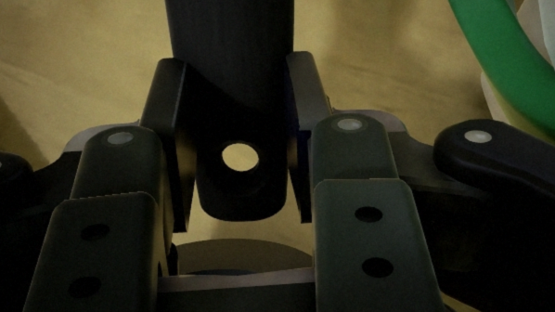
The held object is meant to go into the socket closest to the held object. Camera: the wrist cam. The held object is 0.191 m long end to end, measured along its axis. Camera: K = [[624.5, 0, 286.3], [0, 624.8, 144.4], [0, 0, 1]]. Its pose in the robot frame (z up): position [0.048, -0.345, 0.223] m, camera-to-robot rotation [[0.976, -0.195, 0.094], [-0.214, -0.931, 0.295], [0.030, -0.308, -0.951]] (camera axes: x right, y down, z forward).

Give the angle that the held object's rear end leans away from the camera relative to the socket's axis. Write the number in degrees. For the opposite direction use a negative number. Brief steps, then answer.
If it were straight, the held object would be seen about 67° from end-on
It's seen about 62° from end-on
Its rear end leans 67 - 62 = 5° towards the camera, so its leading end points away from the camera
So: -5

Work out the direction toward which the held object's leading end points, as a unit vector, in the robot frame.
[-0.12, -0.76, -0.64]

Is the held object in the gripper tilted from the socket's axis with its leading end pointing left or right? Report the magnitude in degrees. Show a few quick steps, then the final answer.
Leading end at [243, 212]
30 mm back along its center line: [236, 94]
If it were straight, that would be at [237, 91]
The difference has a component of 1.2 px left
At about 4.4 px/mm, that's 1.2 / 4.4 = 0.3 mm
Its rear end leans asin(0.3 / 30) = 1° that way, so its leading end points right
So: 1° right

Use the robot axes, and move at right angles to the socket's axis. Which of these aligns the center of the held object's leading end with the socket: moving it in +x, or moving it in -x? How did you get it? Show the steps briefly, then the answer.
Move right ≈ -8.0 mm, along [0.99, -0.12, -0.05]
Move away from the camera ≈ 0.6 mm, along [0.03, 0.57, -0.82]
x: -8.0 × 0.99 + 0.6 × 0.03 = -7.9 mm
So: -x

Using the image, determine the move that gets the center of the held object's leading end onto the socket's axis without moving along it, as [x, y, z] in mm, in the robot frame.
[-7.9, 1.3, -0.1]

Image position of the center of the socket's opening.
[216, 289]

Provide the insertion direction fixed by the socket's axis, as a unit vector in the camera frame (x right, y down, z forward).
[0.03, 0.96, 0.29]

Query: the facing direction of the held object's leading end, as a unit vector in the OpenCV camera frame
[0.03, 0.93, 0.38]

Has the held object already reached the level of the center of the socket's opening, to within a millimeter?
No

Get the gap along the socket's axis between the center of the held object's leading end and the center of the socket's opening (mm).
20.6

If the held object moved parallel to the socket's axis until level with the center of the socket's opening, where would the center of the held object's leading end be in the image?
[248, 287]
